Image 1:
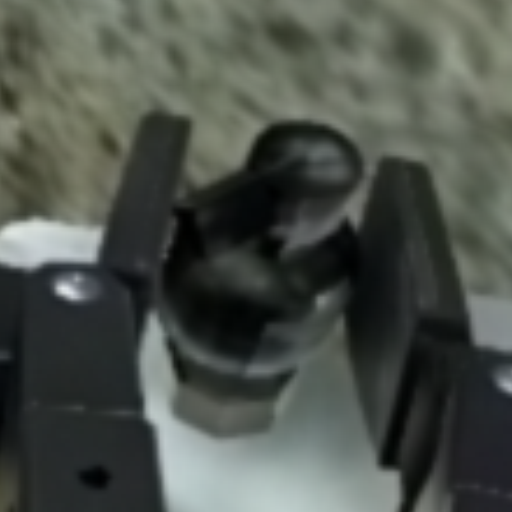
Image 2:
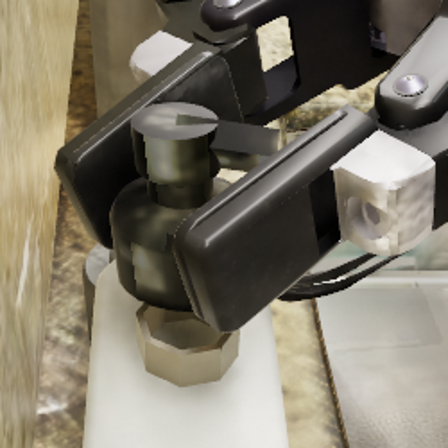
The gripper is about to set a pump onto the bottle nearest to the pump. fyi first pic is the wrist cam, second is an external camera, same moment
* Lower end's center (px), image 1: (245, 306)
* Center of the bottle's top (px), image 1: (233, 350)
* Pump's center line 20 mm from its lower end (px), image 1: (284, 213)
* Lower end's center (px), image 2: (187, 274)
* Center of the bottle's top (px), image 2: (187, 317)
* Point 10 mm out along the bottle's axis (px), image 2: (187, 278)
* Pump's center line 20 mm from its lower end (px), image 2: (178, 177)
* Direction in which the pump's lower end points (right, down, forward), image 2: [0.05, 0.78, 0.62]
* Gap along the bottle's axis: 10.6 mm
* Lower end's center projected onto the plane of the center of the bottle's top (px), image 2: (187, 315)
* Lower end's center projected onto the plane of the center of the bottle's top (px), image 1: (236, 352)
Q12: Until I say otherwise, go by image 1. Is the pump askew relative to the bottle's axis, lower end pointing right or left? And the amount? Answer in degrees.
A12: 7 degrees left
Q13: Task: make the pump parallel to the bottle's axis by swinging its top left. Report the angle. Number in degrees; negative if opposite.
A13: 7
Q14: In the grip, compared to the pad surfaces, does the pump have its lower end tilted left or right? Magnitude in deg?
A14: 2 degrees left
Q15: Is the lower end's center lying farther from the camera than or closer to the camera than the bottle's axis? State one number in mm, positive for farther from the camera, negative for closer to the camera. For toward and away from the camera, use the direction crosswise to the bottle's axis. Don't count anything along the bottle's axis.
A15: -0.2
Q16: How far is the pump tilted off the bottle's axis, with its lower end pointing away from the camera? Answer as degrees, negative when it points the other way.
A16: 0
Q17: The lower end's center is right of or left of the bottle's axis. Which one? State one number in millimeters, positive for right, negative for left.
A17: 0.5
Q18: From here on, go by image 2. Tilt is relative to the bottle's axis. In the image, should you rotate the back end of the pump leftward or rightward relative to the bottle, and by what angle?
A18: Rightward, 4°
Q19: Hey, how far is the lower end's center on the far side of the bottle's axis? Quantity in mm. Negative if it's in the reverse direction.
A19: 0.5
